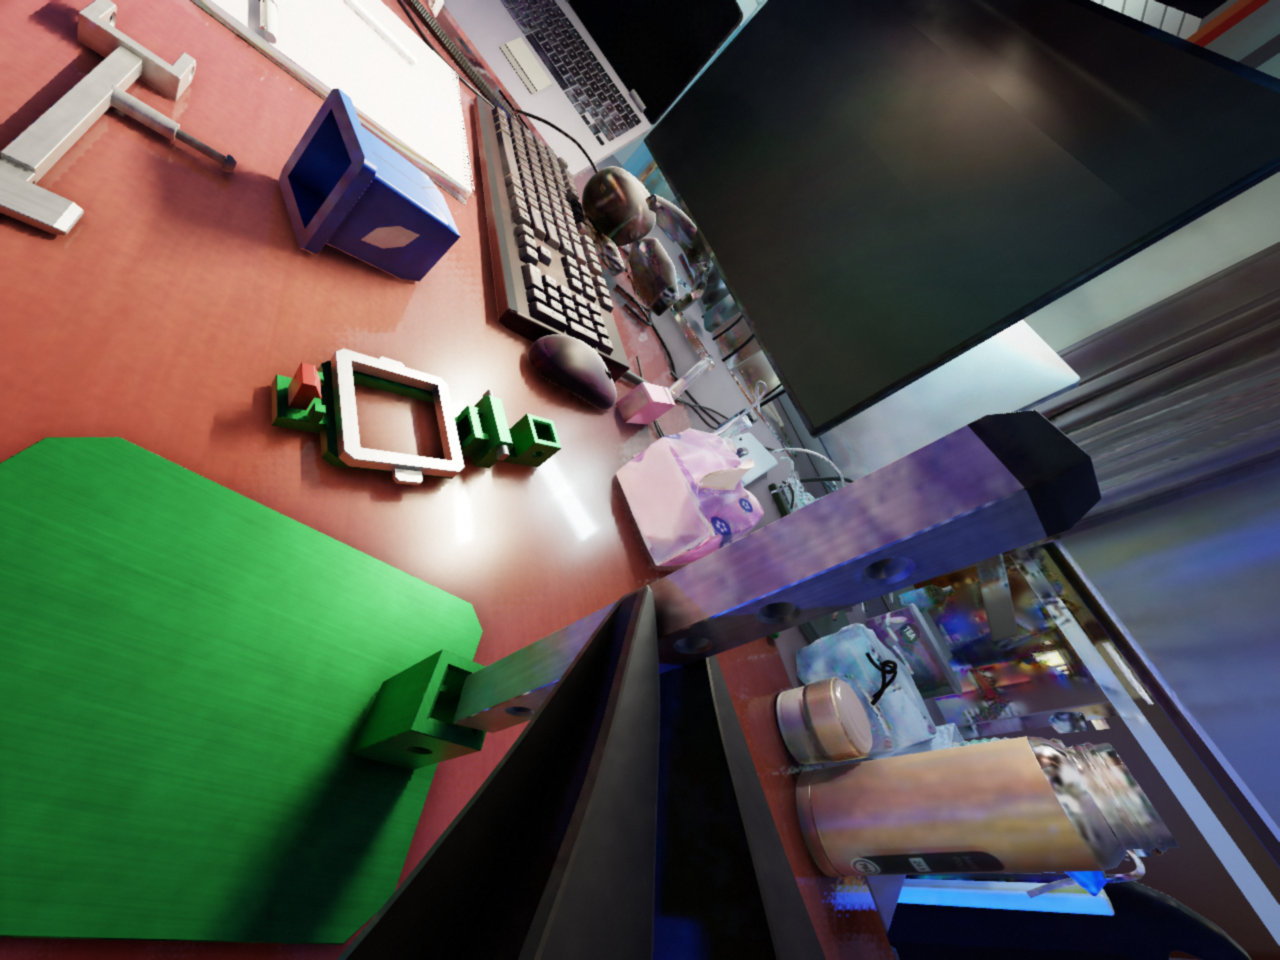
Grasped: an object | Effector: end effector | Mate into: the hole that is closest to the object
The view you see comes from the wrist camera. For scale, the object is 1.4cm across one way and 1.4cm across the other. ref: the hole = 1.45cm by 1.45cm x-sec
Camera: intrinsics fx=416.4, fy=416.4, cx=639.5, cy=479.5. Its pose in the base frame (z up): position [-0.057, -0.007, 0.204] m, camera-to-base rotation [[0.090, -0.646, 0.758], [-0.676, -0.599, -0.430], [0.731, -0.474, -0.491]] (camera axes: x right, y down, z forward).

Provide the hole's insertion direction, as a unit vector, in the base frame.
[0.00, 0.00, -1.00]
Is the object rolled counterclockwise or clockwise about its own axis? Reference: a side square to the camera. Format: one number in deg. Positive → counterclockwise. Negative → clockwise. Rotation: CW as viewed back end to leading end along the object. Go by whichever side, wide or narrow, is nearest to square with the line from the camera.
-33
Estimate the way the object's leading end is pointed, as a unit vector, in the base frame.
[-0.01, -0.02, -1.00]
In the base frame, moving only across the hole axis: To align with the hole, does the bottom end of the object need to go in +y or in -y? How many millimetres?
+y, 5.0 mm
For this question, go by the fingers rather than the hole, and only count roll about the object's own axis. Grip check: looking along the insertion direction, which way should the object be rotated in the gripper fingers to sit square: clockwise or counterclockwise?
Clockwise
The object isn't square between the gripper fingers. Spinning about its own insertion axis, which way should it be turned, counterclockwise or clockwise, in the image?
clockwise
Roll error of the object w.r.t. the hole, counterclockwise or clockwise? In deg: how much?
Counterclockwise, 3 deg
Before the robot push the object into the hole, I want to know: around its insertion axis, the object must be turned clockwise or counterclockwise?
Clockwise
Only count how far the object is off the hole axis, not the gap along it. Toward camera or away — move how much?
3.4 mm toward the camera.
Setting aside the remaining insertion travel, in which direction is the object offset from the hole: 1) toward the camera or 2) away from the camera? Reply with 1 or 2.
2
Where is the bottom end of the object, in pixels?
(475, 706)
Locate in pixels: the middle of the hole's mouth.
(461, 698)
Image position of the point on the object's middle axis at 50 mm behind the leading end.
(575, 663)
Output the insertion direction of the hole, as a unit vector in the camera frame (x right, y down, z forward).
[-0.73, 0.47, 0.49]
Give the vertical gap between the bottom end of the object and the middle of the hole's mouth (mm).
1.3 mm
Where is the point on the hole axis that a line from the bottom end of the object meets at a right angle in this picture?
(463, 697)
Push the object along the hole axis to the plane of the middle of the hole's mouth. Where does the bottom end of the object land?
(473, 706)
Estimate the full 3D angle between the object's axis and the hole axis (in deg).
1 deg
